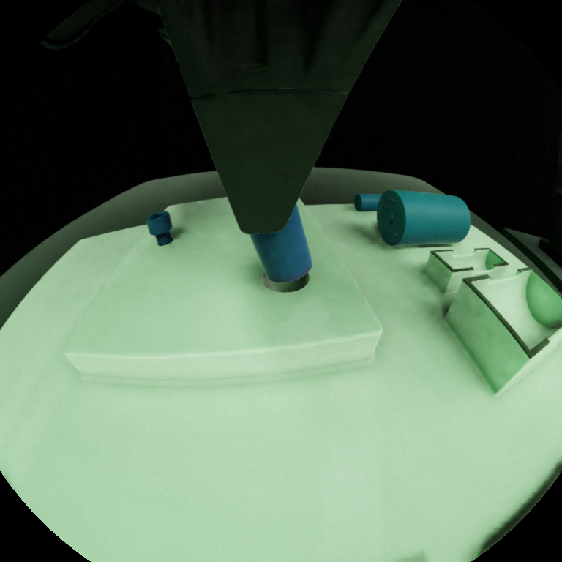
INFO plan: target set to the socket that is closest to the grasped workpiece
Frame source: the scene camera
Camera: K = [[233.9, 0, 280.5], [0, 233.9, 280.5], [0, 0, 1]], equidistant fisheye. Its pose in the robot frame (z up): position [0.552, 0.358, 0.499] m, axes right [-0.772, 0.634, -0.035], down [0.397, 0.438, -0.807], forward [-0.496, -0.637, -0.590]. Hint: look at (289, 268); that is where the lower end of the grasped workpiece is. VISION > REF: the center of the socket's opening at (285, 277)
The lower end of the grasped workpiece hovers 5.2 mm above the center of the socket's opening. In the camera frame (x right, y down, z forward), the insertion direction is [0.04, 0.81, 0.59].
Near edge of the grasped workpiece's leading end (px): (290, 283)
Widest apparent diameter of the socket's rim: 48 px
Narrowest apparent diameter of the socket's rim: 27 px
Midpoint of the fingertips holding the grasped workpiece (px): (264, 219)
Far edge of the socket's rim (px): (285, 264)
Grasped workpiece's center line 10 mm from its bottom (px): (280, 242)
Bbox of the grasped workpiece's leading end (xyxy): [266, 254, 312, 284]
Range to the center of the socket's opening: 8.3 cm
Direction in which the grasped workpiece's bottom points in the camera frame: [0.28, 0.75, 0.60]
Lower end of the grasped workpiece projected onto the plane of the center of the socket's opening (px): (289, 280)
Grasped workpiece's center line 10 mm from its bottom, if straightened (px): (288, 241)
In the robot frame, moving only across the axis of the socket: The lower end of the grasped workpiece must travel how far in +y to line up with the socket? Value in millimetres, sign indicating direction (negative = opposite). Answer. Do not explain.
-2.5
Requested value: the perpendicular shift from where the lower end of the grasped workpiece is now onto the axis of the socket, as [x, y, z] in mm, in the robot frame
[-0.3, -2.5, 0.0]
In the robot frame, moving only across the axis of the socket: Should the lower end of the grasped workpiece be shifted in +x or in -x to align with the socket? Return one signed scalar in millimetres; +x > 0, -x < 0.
-0.3
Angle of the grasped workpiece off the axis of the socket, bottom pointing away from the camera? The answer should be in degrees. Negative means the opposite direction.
2
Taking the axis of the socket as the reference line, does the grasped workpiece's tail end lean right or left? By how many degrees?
Left, 14°
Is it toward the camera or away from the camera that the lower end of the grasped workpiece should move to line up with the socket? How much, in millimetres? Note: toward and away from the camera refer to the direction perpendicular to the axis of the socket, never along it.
Away, 2.1 mm
